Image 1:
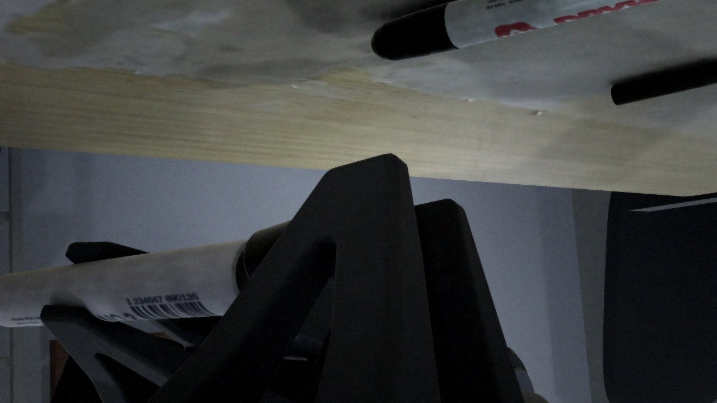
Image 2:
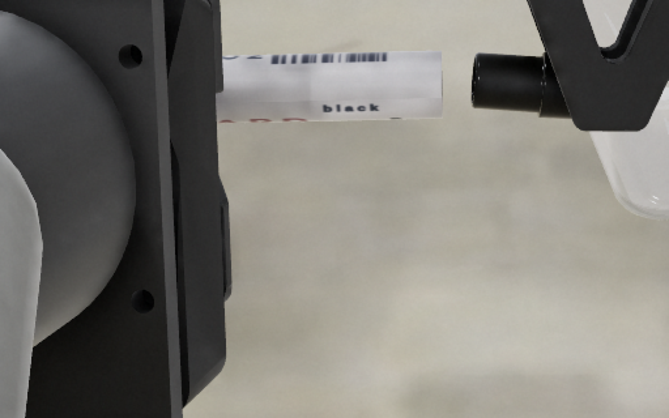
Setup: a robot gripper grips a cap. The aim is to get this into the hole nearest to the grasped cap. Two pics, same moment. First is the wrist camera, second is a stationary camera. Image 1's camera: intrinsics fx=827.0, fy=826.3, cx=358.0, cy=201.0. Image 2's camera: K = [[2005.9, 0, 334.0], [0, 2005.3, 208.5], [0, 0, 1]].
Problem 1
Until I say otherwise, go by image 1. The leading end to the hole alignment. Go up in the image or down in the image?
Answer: down

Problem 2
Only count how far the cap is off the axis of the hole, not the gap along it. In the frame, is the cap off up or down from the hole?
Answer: up

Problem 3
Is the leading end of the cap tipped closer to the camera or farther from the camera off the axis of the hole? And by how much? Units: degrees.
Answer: 0°

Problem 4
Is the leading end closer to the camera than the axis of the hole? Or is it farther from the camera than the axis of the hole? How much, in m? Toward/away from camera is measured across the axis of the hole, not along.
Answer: 0.0039 m closer

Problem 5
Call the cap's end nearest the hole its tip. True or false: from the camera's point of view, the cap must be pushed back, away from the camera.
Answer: True

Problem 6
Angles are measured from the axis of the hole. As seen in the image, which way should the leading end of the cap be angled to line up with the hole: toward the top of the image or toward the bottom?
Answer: top
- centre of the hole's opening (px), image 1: (261, 275)
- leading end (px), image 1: (268, 262)
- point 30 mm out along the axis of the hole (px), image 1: (385, 262)
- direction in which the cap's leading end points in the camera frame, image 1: [-0.73, 0.23, 0.64]
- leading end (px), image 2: (473, 80)
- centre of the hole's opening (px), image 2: (442, 84)
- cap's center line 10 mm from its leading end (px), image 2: (521, 83)
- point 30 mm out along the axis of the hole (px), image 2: (587, 81)
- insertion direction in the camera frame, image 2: [-1.00, 0.02, 0.06]
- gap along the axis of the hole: 0.0065 m
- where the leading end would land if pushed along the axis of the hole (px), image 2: (442, 81)
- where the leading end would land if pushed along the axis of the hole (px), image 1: (244, 265)
